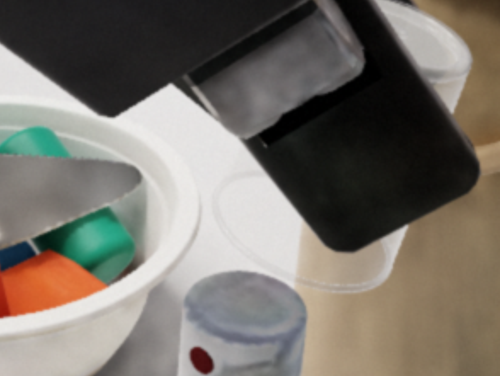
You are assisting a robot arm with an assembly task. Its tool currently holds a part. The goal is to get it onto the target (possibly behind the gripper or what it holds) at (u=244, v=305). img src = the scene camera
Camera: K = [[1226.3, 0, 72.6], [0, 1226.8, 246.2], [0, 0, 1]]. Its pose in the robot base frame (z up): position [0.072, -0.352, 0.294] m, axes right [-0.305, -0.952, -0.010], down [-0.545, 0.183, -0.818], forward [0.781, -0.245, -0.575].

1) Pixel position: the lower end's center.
(301, 230)
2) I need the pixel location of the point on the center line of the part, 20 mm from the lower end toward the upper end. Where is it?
(356, 114)
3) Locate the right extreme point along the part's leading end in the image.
(391, 262)
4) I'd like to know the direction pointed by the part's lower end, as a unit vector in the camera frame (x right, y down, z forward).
[-0.27, 0.77, 0.58]
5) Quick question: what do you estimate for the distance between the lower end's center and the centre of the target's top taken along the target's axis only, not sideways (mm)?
6
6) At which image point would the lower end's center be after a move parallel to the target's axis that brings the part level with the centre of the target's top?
(297, 266)
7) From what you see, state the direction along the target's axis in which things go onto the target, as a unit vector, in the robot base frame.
[0.00, 0.00, -1.00]
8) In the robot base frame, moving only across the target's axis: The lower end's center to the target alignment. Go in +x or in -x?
-x
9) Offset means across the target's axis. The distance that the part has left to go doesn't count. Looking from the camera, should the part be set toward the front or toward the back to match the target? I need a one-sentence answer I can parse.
It should be set toward the front.
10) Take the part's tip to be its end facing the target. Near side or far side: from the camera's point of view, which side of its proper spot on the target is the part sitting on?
Far side
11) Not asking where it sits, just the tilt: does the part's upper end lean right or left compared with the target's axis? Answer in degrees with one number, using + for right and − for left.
15.9
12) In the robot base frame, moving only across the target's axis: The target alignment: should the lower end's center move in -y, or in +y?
+y
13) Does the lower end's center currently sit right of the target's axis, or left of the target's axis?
right
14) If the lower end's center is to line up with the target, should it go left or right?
left
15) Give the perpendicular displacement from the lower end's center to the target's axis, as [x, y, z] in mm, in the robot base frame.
[-6.2, 11.2, 0.0]
